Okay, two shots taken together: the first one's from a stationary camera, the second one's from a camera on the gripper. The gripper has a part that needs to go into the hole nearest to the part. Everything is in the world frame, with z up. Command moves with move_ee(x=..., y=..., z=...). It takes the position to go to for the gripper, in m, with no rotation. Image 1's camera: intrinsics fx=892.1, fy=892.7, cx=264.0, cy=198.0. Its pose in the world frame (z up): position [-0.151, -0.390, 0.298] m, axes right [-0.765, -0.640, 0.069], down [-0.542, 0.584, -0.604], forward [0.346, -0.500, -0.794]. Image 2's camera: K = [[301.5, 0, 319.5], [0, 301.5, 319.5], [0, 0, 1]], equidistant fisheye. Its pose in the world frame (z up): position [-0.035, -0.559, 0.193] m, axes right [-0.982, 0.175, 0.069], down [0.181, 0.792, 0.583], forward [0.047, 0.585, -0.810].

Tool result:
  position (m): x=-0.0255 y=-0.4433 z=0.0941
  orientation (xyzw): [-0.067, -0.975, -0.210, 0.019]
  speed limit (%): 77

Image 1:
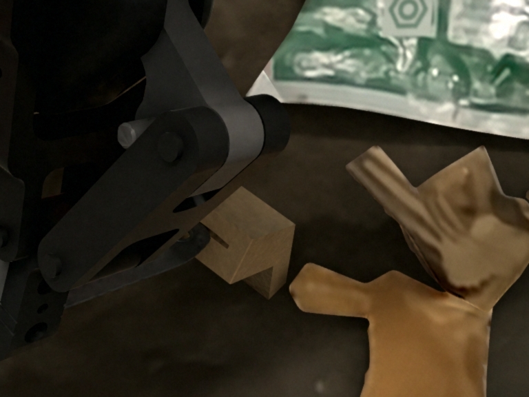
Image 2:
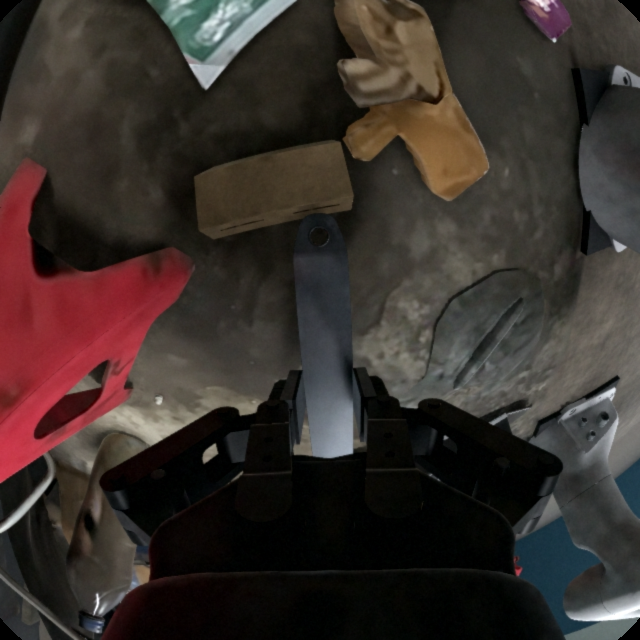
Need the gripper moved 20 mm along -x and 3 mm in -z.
move_ee(x=-0.0455, y=-0.4433, z=0.0911)
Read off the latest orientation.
[-0.067, -0.975, -0.210, 0.019]
